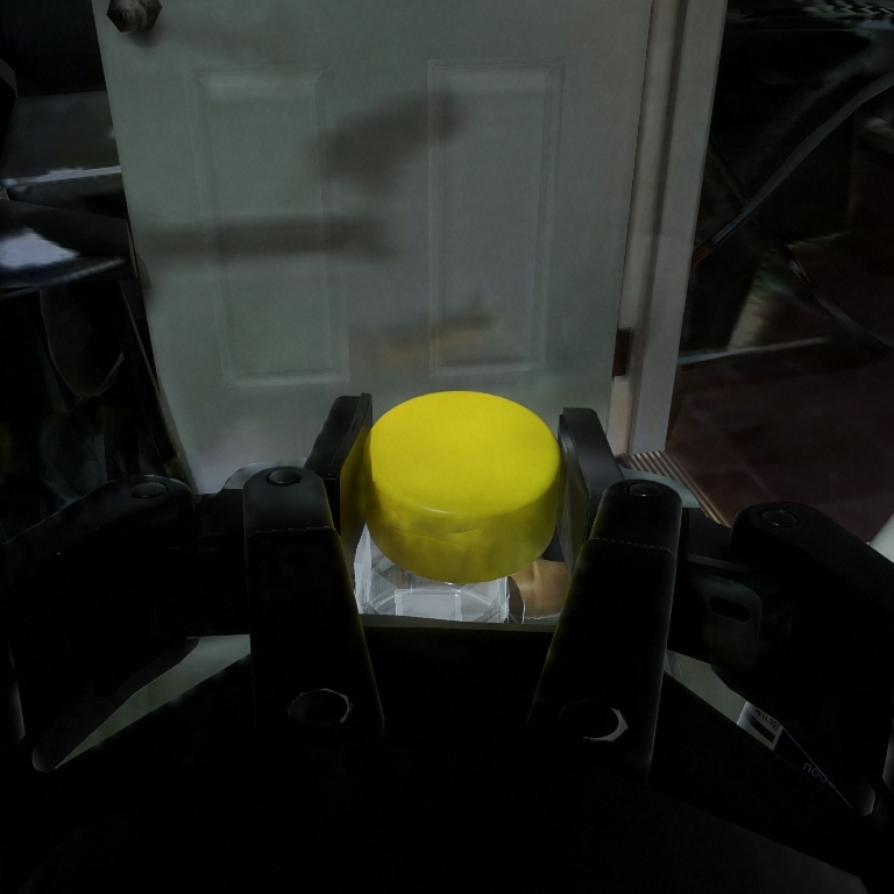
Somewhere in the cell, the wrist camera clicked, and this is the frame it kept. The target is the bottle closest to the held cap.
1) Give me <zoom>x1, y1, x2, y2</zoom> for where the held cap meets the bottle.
<zoom>320, 360, 690, 730</zoom>
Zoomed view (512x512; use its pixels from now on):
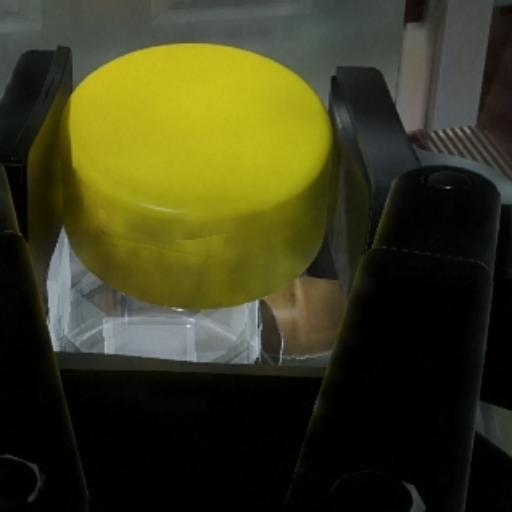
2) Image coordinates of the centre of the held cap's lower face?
[194, 215]
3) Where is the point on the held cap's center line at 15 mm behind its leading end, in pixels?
[196, 126]
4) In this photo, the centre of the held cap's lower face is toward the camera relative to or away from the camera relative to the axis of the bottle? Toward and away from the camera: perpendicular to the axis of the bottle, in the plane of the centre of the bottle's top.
away
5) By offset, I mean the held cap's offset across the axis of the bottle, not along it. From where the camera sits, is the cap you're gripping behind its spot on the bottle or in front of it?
Behind
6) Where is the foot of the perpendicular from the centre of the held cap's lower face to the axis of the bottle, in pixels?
[154, 230]
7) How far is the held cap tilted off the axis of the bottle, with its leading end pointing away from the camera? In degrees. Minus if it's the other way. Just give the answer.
5.9
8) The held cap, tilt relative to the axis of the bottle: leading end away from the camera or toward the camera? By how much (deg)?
away, 5.9 deg
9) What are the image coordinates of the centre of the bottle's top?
[154, 254]
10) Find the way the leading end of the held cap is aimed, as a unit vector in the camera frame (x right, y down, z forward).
[-0.01, 0.78, 0.63]
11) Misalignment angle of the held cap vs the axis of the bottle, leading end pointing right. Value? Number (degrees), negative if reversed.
-0.6
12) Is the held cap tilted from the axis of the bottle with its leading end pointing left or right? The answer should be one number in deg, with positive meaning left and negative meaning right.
0.6
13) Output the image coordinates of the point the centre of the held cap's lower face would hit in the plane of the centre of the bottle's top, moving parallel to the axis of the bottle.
[194, 239]
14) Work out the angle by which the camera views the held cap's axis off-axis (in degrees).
47.0 deg
